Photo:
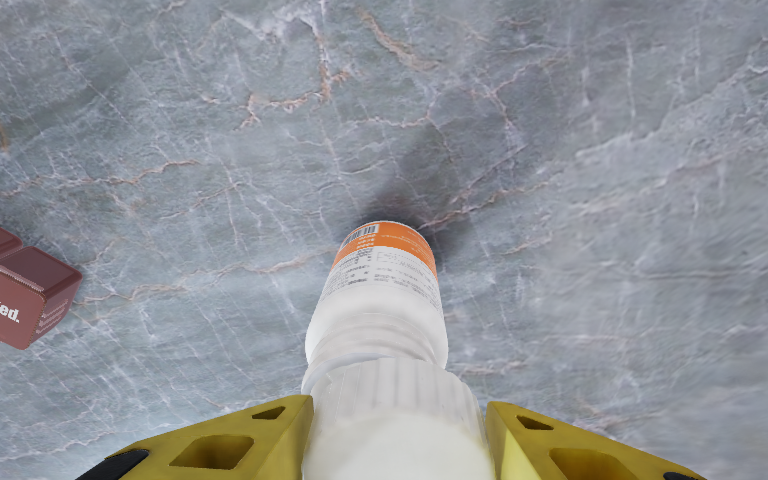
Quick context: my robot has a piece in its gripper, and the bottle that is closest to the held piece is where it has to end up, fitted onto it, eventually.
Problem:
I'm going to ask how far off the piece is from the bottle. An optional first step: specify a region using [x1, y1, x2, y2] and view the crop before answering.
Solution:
[270, 100, 650, 480]
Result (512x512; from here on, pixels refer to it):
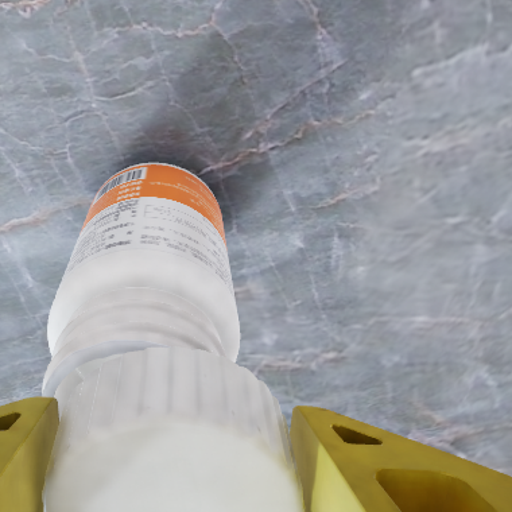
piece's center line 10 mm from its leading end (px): (171, 489)
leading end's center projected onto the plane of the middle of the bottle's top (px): (172, 429)
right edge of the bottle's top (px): (231, 426)
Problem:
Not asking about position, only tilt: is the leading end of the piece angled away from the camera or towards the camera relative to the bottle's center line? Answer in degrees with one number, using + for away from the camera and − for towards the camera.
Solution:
4
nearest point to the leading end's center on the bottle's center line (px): (133, 428)
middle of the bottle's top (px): (134, 418)
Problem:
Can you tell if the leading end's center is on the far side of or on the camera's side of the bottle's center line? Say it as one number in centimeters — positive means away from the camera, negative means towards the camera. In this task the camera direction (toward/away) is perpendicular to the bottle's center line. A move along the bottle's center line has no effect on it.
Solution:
0.20
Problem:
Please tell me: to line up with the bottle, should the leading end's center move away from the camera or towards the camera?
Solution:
towards
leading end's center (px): (172, 439)
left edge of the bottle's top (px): (38, 411)
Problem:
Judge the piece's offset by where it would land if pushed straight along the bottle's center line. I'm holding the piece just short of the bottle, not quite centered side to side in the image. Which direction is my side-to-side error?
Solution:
Rightward.
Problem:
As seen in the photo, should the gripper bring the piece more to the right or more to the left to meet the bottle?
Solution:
It should bring it more to the left.
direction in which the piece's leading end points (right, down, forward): [0.05, -0.35, 0.94]
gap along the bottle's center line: 0.22 cm
